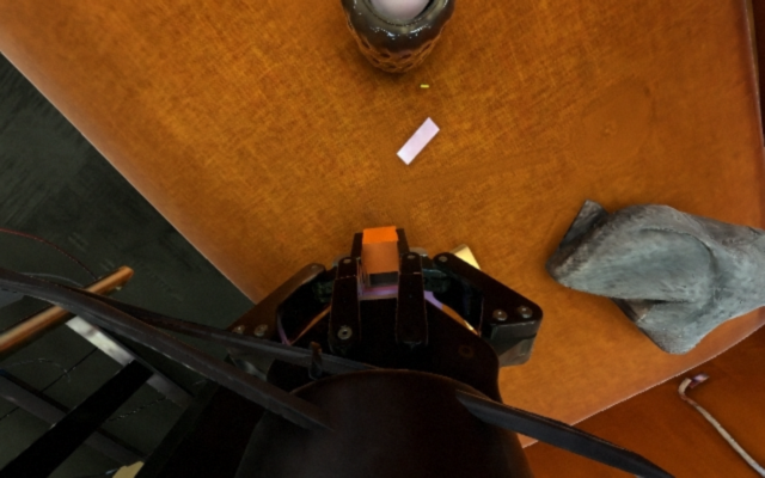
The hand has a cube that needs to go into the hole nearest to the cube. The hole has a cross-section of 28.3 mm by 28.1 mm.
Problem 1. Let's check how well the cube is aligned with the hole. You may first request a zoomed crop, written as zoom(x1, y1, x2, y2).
zoom(320, 200, 440, 320)
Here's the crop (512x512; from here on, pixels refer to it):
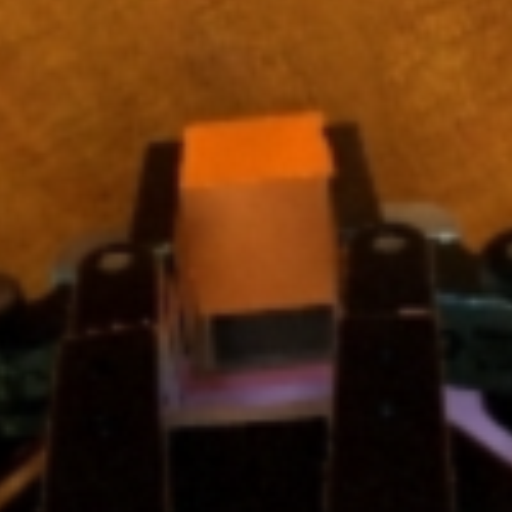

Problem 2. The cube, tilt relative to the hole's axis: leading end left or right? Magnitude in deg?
0°

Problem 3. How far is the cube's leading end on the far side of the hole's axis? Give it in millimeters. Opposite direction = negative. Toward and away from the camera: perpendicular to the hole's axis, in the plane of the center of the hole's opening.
-4.1

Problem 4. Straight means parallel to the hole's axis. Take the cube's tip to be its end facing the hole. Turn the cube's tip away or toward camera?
toward

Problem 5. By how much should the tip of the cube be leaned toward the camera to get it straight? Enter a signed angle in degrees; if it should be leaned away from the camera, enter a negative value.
5°
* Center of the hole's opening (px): [278, 323]
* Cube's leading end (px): [269, 271]
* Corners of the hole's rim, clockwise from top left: [205, 295], [343, 281], [361, 354], [203, 370]
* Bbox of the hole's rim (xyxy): [203, 281, 361, 370]
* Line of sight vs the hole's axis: 60°
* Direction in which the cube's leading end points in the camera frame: [0.10, 0.89, 0.44]
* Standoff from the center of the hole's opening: 13.3 mm
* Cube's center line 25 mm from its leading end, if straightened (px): [255, 143]
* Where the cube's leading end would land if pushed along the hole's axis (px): [275, 334]
